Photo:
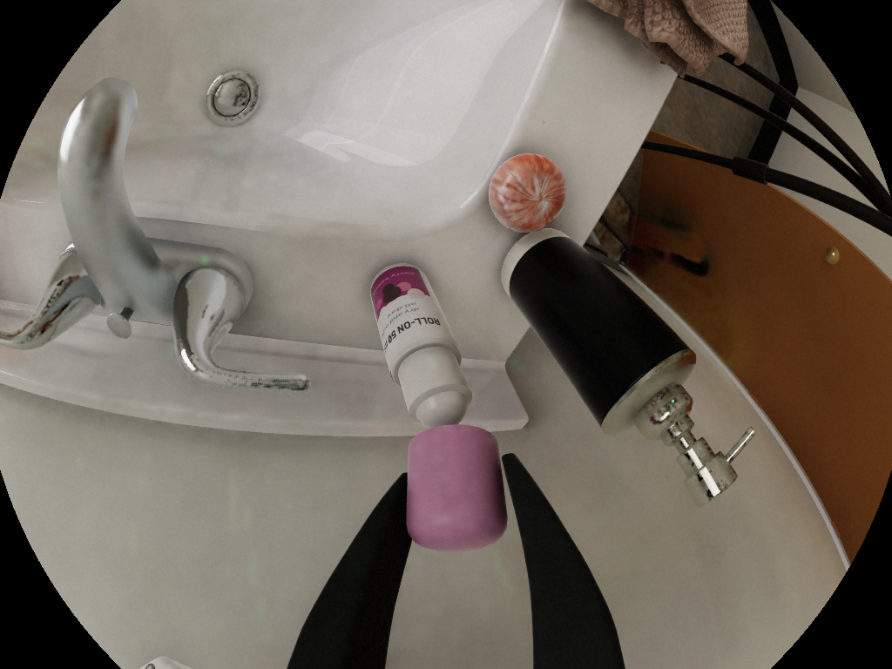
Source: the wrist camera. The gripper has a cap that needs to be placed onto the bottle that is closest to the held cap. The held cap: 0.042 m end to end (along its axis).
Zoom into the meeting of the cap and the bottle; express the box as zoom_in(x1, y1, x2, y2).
zoom_in(380, 400, 520, 540)
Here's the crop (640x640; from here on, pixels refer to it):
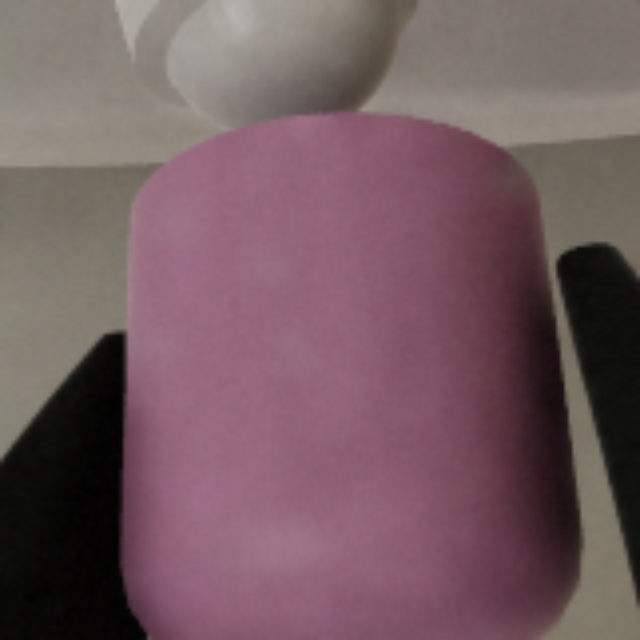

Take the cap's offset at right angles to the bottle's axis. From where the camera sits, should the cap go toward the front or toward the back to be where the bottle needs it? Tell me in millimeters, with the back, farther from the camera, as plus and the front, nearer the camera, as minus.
+3 mm

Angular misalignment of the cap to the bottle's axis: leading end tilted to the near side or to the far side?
Far side

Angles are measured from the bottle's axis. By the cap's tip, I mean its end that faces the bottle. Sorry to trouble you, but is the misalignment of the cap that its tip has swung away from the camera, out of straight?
Yes

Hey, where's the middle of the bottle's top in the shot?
(315, 118)

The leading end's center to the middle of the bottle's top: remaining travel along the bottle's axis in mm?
12 mm

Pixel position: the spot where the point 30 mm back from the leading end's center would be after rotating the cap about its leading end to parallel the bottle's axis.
(452, 526)

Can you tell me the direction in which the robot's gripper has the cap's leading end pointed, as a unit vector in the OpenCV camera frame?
[-0.03, -0.64, 0.77]

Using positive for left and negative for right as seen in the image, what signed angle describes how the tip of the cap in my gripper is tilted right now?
-15°

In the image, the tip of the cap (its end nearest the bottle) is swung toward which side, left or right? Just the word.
right

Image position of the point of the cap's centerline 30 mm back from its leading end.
(351, 537)

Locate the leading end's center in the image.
(335, 223)

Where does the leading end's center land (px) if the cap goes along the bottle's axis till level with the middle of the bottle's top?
(293, 111)
